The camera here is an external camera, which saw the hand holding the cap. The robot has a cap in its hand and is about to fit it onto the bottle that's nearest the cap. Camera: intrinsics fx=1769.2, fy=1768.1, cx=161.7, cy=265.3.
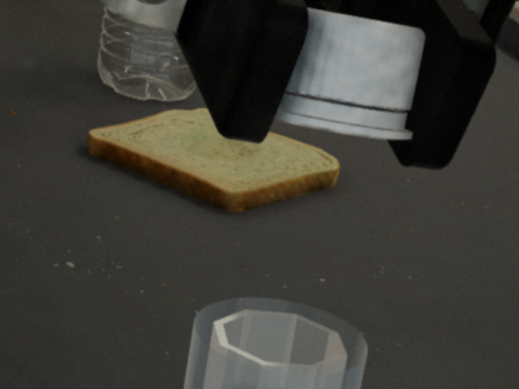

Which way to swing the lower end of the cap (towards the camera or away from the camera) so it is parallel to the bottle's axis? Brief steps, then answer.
Lower end at [319, 124]
10 mm back along its center line: [332, 57]
If it were straight, that would be at [330, 59]
The difference has a component of 4.2 px away from the camera
At about 1.79 px/mm, that's 4.2 / 1.79 = 2.3 mm
Its back end leans asin(2.3 / 10) = 13° that way, so its lower end points towards the camera
Answer: Away
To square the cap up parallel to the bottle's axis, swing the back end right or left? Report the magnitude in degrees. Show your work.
Lower end at [319, 124]
10 mm back along its center line: [332, 57]
If it were straight, that would be at [330, 59]
The difference has a component of 1.2 px right
At about 6.84 px/mm, that's 1.2 / 6.84 = 0.2 mm
Its back end leans asin(0.2 / 10) = 1° that way, so its lower end points left
Answer: Left, 1°
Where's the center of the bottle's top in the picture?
[280, 338]
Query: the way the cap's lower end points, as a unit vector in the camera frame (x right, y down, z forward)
[-0.18, 0.97, 0.16]
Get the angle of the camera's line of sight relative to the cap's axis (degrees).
86°
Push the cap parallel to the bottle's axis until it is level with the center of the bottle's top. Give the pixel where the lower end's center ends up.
[281, 338]
